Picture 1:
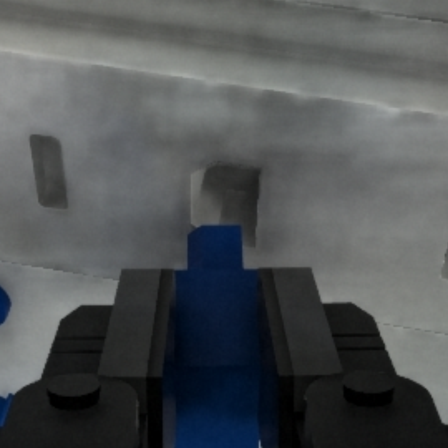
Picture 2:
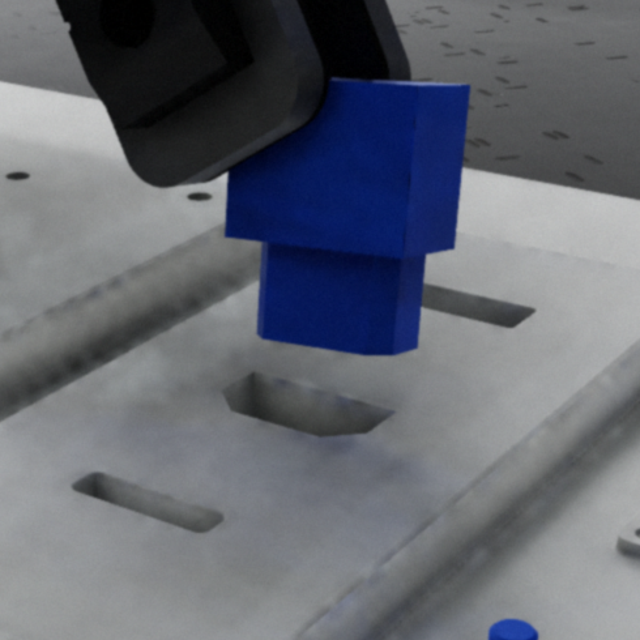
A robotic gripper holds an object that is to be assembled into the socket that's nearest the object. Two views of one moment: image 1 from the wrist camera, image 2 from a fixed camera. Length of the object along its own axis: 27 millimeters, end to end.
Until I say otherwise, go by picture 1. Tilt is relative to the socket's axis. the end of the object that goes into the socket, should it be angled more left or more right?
right

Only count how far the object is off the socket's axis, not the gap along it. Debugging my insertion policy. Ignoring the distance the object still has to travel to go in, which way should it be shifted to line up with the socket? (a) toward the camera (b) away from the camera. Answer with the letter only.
a

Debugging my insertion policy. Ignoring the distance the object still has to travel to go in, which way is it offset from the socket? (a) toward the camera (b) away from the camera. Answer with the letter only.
b

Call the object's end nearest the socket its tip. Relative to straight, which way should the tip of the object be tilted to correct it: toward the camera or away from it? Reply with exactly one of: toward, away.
toward
